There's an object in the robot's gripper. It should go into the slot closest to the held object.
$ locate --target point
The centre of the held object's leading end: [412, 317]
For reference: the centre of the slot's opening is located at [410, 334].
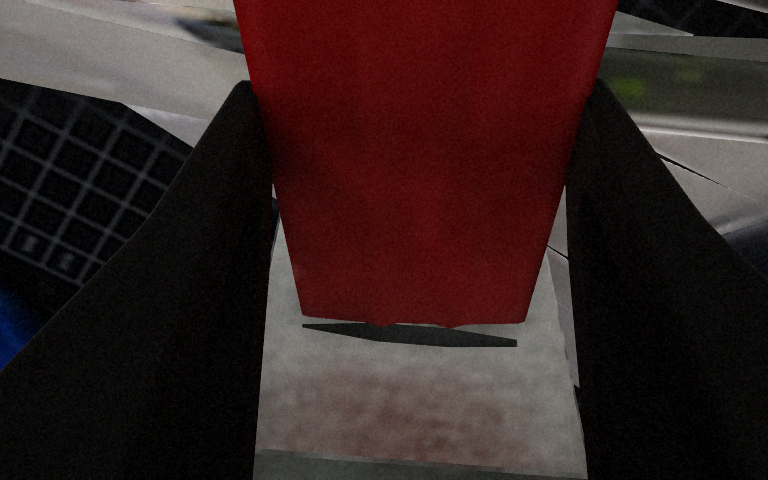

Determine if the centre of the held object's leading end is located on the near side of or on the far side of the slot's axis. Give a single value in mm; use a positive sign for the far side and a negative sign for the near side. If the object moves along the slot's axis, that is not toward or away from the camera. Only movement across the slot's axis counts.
-4
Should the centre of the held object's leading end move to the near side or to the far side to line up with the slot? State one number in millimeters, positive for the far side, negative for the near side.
4
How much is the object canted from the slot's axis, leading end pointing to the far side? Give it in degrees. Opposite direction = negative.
25
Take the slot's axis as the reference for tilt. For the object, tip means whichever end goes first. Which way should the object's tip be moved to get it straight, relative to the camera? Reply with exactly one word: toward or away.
toward
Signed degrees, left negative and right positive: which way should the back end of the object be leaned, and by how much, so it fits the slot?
+3°
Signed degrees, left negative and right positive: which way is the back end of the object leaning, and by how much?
-3°
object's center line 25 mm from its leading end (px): [414, 256]
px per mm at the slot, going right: 4.9
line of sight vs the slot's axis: 49°
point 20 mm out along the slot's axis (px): [420, 257]
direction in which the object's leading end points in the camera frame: [0.01, 0.49, 0.87]
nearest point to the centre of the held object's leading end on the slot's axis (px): [414, 303]
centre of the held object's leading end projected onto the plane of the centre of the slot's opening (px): [408, 348]
